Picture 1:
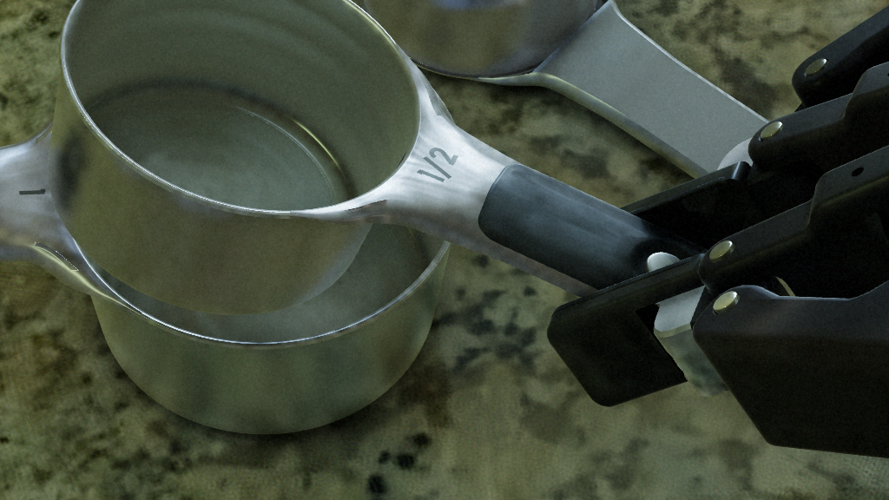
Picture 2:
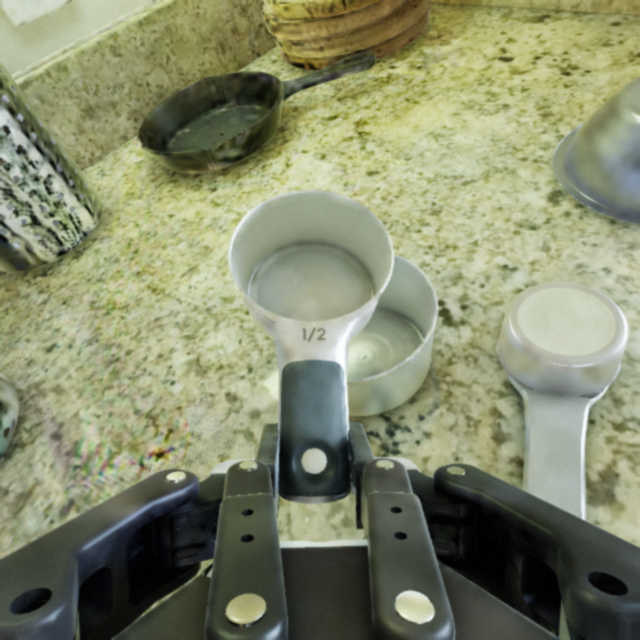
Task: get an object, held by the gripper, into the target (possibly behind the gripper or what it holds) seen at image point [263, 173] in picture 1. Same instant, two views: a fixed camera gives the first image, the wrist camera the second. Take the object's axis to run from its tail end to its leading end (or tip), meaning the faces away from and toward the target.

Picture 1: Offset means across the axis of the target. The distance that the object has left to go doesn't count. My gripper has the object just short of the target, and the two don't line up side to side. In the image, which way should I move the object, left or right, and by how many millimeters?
Right, 12.1 mm

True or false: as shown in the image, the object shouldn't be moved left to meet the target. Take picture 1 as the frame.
True

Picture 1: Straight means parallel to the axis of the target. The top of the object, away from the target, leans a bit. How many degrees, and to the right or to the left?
16° to the right

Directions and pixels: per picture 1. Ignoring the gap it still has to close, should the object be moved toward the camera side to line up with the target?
No

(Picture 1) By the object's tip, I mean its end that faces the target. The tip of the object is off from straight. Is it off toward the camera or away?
toward

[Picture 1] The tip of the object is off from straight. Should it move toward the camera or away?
away

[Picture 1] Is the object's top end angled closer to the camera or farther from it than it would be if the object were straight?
It's angled farther from the camera.
